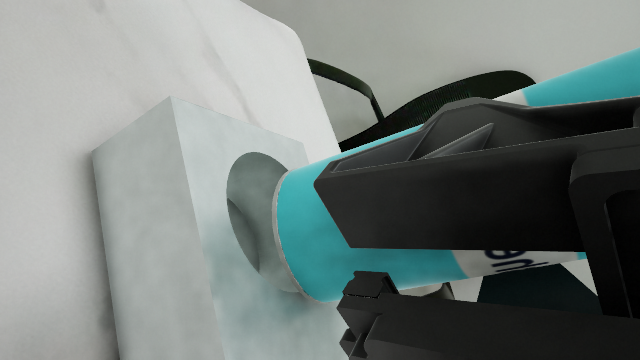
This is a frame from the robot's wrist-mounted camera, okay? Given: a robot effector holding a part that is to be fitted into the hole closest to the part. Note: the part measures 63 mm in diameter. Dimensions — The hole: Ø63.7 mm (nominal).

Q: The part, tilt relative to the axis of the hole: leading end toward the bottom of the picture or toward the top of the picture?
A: Up
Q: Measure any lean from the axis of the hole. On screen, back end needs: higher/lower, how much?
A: Higher, 6°
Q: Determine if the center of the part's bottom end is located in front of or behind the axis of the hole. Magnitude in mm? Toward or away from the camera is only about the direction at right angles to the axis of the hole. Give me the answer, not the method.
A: 15.9 mm behind
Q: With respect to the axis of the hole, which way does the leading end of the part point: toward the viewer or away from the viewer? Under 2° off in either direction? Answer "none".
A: none
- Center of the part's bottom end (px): [313, 233]
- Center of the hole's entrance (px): [279, 218]
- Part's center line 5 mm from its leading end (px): [322, 231]
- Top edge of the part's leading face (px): [293, 169]
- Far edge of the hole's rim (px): [311, 207]
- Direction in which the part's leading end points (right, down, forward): [-0.85, 0.28, 0.45]
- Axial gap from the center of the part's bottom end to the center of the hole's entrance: 3.8 mm
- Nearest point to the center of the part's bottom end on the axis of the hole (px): [286, 215]
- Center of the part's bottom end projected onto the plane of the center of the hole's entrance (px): [306, 236]
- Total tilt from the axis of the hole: 6°
